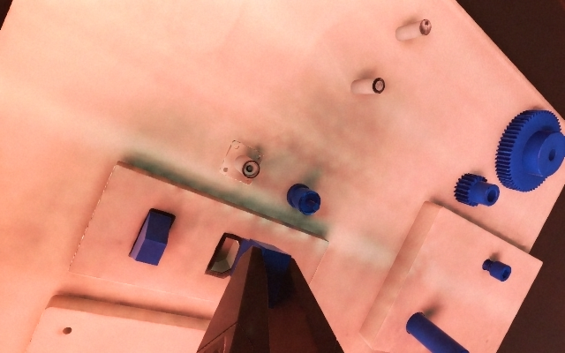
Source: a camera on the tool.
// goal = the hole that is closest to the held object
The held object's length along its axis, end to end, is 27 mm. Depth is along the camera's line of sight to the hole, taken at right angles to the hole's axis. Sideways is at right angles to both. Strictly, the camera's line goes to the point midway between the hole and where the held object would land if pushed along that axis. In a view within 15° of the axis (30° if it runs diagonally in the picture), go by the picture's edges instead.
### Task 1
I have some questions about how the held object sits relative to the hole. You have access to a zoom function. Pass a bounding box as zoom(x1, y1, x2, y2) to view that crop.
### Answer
zoom(160, 190, 310, 340)
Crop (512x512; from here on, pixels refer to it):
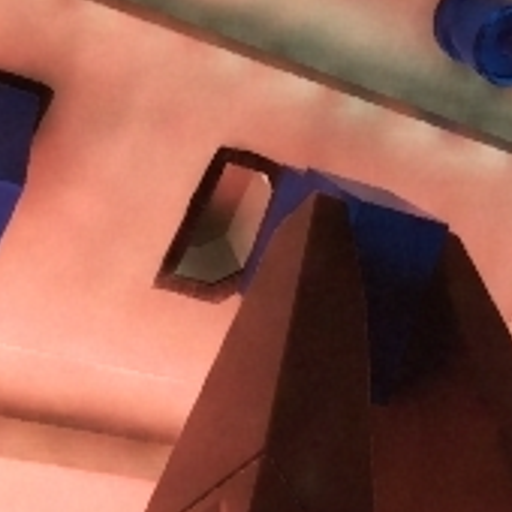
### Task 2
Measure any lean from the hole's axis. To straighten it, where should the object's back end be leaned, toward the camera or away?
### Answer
It should be leaned away from the camera.
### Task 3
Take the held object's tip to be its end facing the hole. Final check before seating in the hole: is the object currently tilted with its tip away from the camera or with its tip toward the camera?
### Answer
It is tilted with its tip 7.0° away from the camera.
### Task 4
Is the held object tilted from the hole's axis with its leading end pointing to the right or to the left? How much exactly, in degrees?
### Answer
left, 8.6°
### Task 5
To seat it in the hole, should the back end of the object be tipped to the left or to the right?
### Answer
left
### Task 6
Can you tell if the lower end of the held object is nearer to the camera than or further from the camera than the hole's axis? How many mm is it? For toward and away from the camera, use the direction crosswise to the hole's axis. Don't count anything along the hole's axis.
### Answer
nearer, 3.5 mm
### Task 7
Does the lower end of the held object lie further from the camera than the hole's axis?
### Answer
no
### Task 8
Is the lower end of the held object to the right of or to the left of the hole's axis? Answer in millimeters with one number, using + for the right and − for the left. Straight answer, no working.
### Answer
6.5
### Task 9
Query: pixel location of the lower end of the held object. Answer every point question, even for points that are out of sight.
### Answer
[289, 234]
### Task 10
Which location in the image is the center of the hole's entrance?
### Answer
[230, 227]
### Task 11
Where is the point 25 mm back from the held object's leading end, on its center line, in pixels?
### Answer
[367, 298]
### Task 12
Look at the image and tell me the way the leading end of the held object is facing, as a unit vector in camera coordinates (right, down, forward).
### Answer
[-0.46, -0.05, 0.88]
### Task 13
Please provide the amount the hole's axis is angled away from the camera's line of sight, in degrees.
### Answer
30.4°
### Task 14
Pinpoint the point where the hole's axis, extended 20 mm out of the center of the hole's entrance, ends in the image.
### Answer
[265, 299]
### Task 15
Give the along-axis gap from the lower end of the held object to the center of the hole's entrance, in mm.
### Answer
15.3 mm
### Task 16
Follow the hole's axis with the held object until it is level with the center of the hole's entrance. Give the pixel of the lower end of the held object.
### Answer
[260, 186]
